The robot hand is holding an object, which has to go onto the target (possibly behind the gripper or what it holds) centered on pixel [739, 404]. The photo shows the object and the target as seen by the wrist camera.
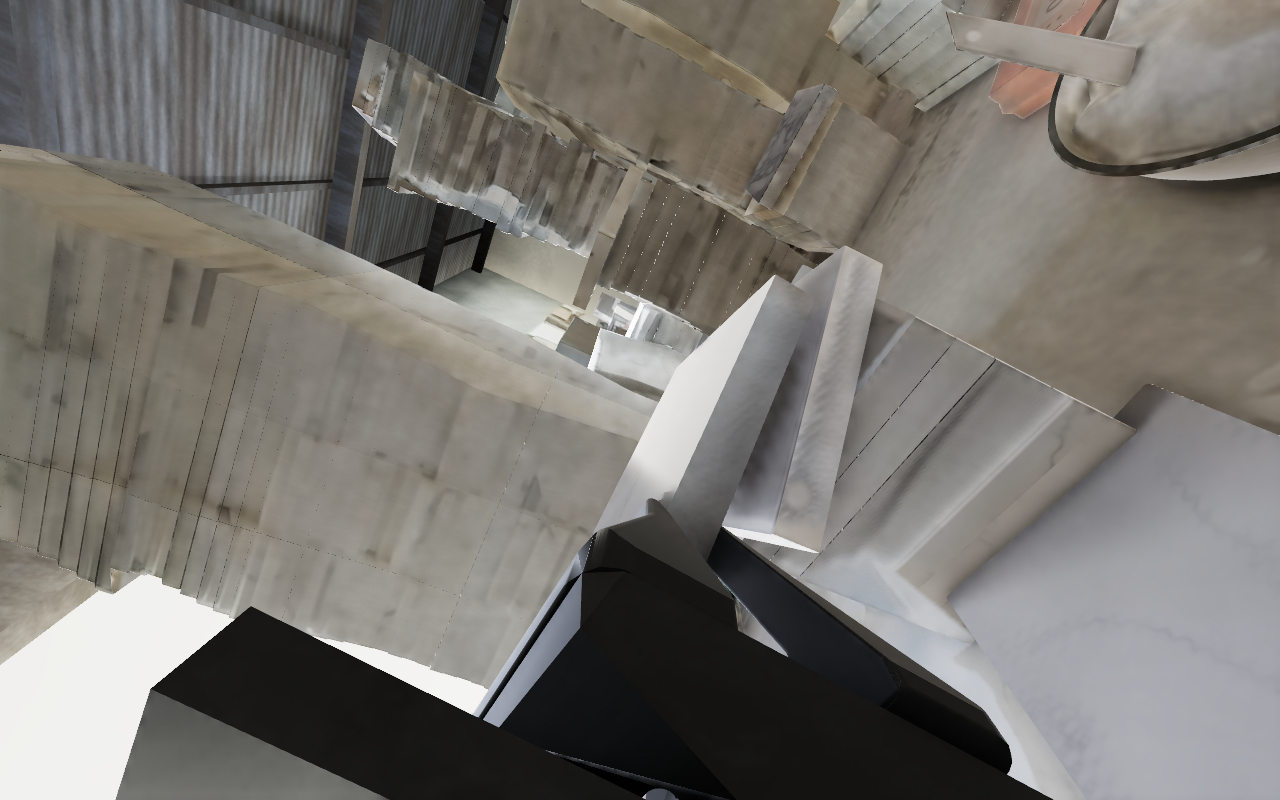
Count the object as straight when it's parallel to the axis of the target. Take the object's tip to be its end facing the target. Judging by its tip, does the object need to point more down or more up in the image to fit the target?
up
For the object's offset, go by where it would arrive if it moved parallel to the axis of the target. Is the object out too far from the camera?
No
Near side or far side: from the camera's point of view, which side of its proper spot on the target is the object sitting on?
Near side
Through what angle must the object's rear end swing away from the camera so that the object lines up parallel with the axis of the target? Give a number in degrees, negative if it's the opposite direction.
-3.5
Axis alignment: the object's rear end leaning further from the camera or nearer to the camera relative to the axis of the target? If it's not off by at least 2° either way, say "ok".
Further
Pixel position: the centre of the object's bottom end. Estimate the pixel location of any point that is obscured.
(697, 453)
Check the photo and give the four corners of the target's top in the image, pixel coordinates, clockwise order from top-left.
(723, 337), (850, 239), (771, 534), (662, 518)
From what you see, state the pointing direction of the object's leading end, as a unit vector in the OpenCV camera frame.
[0.86, 0.50, 0.10]
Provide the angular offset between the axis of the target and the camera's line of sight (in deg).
69.6°
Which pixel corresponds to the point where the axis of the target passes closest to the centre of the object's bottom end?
(715, 393)
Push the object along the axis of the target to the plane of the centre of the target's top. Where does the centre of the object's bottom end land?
(722, 463)
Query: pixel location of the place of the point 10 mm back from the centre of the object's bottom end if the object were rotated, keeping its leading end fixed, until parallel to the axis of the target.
(673, 443)
